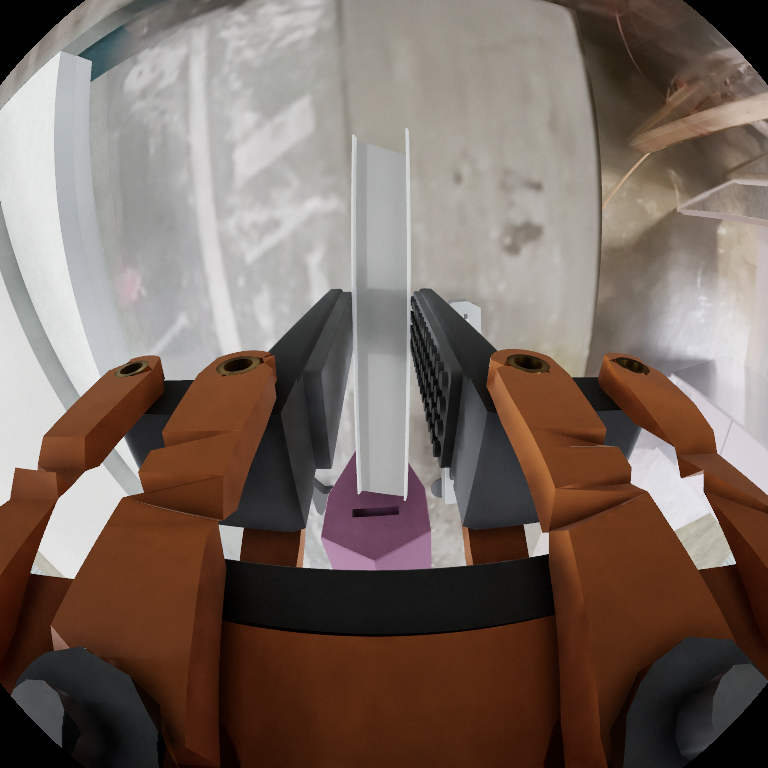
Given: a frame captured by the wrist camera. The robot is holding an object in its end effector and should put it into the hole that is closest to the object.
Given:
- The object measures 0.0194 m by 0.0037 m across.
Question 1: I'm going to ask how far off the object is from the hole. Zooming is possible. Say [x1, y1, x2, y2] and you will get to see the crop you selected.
[280, 320, 580, 620]
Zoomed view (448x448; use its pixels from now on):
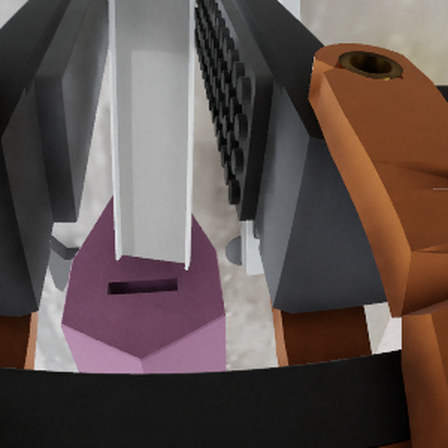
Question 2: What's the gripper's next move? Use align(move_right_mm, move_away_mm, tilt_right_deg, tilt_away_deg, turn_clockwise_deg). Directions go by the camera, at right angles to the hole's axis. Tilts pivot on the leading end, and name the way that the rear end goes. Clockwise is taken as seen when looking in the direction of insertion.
align(-4.1, 5.8, -7, -10, -14)
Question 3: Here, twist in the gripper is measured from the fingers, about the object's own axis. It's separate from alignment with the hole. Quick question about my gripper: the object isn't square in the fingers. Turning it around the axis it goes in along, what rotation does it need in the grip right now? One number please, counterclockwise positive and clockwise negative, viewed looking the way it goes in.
15°
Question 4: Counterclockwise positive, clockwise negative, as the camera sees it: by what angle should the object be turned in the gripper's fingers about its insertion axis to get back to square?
15°
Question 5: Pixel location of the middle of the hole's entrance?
(142, 286)
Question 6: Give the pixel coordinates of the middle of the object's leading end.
(153, 261)
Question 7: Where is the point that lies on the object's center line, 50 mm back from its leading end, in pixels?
(151, 77)
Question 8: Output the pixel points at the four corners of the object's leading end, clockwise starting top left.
(120, 252), (190, 262), (187, 269), (116, 259)
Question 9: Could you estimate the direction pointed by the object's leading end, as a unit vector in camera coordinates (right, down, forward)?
[0.00, 0.96, 0.26]
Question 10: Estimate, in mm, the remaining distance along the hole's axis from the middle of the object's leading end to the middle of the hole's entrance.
15.6 mm
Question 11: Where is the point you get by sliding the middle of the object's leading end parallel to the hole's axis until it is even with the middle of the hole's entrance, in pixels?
(158, 298)
